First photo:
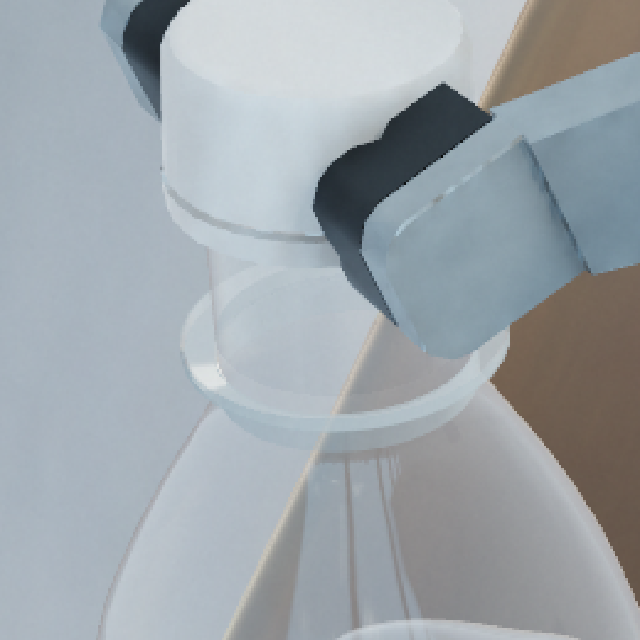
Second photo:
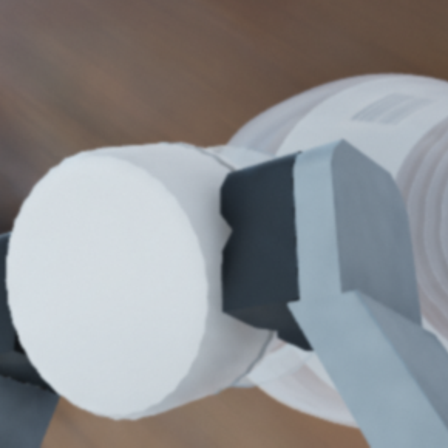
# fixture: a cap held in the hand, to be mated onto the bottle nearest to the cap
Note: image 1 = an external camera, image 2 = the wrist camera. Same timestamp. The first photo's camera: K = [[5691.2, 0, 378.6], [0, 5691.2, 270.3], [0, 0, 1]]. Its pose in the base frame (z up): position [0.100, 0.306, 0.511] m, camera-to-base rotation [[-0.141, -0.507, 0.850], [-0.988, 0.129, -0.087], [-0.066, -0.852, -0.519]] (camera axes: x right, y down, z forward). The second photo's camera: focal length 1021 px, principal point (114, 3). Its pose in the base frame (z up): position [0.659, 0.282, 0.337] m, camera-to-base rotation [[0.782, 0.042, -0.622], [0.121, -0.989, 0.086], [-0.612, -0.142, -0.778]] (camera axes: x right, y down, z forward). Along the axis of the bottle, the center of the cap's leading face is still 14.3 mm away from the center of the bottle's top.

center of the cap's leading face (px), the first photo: (320, 193)
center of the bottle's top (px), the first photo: (344, 325)
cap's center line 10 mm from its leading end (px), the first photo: (317, 103)
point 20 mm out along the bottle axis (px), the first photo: (330, 153)
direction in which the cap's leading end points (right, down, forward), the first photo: [0.02, 0.87, 0.49]
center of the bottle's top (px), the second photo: (226, 263)
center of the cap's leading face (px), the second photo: (183, 265)
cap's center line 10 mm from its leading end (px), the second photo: (139, 274)
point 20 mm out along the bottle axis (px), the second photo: (142, 272)
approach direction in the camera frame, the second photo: [0.61, 0.14, 0.78]
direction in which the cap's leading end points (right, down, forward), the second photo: [0.59, 0.09, 0.80]
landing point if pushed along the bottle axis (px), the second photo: (241, 259)
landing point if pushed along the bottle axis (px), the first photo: (330, 315)
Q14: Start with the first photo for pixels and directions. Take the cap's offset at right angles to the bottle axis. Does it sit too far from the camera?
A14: Yes.
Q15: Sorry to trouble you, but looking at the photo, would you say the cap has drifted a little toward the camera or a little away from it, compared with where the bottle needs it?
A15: away
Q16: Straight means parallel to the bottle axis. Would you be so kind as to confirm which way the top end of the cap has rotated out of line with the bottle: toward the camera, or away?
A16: Away
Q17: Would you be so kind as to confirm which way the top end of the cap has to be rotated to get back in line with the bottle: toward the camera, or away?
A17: Toward
